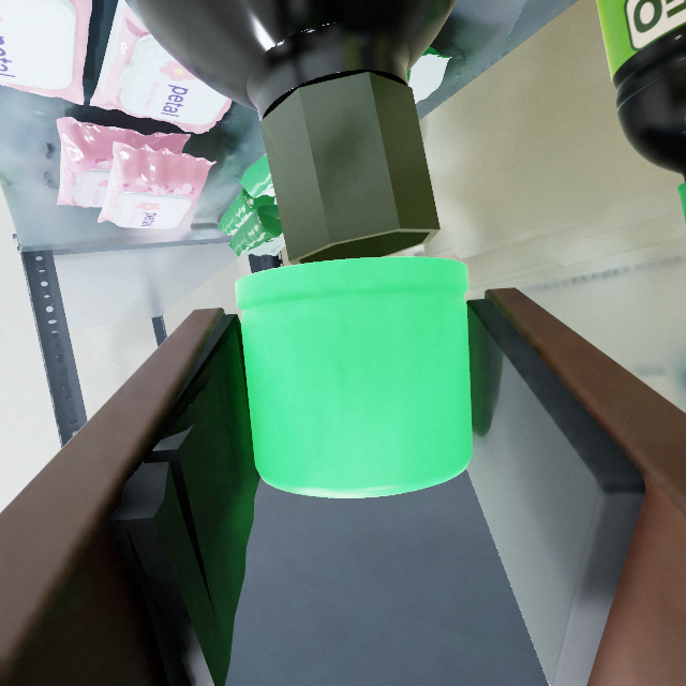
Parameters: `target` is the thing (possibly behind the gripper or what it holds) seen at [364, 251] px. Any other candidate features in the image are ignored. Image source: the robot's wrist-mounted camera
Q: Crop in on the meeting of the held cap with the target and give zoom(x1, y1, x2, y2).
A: zoom(170, 120, 580, 530)
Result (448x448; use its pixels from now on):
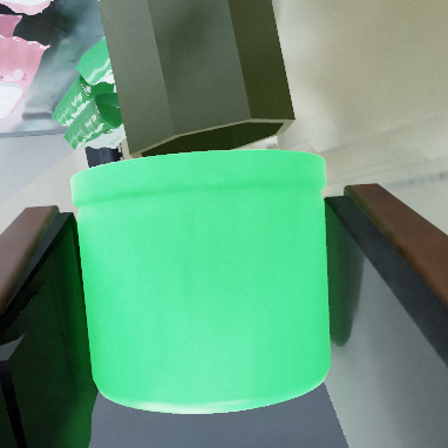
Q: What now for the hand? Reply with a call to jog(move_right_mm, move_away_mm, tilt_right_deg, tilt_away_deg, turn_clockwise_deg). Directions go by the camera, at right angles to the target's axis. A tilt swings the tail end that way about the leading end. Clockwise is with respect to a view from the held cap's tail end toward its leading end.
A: jog(2.7, 12.4, 8, 1, 0)
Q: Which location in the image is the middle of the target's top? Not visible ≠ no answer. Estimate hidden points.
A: (212, 143)
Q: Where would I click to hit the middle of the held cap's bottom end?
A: (197, 172)
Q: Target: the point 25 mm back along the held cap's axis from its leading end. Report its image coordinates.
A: (211, 374)
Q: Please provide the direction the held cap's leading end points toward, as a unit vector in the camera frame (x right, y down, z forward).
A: [-0.07, -1.00, -0.02]
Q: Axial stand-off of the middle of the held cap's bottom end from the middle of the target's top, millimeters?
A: 4.9 mm
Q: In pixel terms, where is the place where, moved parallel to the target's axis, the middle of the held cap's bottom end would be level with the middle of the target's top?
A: (188, 132)
